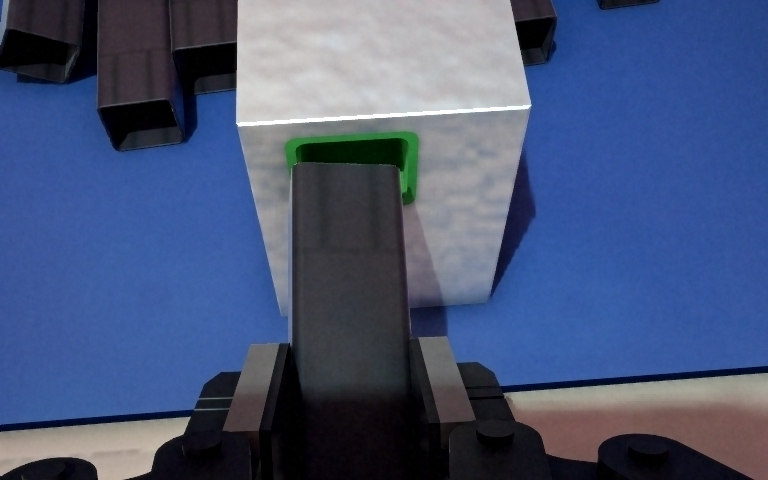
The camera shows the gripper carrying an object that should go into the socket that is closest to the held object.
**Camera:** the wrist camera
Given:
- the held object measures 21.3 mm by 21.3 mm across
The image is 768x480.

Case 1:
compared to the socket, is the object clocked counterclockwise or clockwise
clockwise

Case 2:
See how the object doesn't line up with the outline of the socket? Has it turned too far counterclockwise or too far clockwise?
clockwise

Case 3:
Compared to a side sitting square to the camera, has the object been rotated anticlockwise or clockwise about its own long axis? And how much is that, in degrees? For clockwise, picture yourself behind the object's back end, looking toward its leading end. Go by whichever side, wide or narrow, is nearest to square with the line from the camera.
Clockwise, 6.1°

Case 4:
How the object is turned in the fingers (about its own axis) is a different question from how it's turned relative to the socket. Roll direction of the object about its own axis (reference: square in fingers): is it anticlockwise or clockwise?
Clockwise

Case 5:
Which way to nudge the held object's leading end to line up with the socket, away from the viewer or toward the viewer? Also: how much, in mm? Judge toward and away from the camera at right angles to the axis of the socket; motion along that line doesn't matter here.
0 mm

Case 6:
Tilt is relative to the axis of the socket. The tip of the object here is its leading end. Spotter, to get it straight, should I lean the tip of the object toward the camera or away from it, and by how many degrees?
Away from the camera, 3.4°

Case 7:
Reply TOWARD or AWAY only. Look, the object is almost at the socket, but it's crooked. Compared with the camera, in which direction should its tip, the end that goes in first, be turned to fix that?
AWAY

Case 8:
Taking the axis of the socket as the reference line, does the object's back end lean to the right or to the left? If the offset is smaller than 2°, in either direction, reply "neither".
neither
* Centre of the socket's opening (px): (353, 173)
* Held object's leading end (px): (342, 191)
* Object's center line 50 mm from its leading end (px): (350, 433)
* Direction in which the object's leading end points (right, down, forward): [-0.05, -0.89, 0.46]
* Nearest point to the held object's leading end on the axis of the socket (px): (354, 189)
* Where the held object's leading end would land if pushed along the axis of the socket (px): (341, 175)
